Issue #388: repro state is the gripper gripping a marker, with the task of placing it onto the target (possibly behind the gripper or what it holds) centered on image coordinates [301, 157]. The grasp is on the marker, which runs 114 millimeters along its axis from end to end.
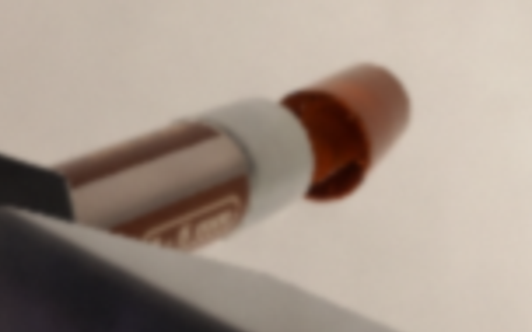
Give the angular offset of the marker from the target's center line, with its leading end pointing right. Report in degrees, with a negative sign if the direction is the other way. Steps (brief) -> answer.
Leading end at (260,156)
30 mm back along its center line: (139,204)
If it were straight, that would be at (165,225)
The difference has a component of 26.7 px left
At about 6.94 px/mm, that's 26.7 / 6.94 = 3.8 mm
Its rear end leans asin(3.8 / 30) = 7° that way, so its leading end points right
=> 7
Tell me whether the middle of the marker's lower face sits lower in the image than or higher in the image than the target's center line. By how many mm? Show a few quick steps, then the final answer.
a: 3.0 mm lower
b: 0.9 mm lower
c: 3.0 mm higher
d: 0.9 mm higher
Leading end at (260,156), target at (301,157)
Gap along the axis ≈ 10.2 mm
Pushed straight on, it lands at (288,136)
Its miss has a component of 18.9 px toward the top of the picture
Scale that way ≈ 6.31 px/mm
Offset = 18.9 / 6.31 = 3.0 mm
=> c
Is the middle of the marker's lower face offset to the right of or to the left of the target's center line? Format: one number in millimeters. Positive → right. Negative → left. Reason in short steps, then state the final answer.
Leading end at (260,156), target at (301,157)
Gap along the axis ≈ 10.2 mm
Pushed straight on, it lands at (288,136)
Its miss has a component of 13.1 px left
Scale that way ≈ 6.19 px/mm
Offset = 13.1 / 6.19 = 2.1 mm
=> -2.1
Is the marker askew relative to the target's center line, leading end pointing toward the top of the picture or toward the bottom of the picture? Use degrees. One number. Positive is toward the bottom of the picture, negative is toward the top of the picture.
4
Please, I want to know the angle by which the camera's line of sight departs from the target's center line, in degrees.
29°
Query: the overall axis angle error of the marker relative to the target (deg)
8°
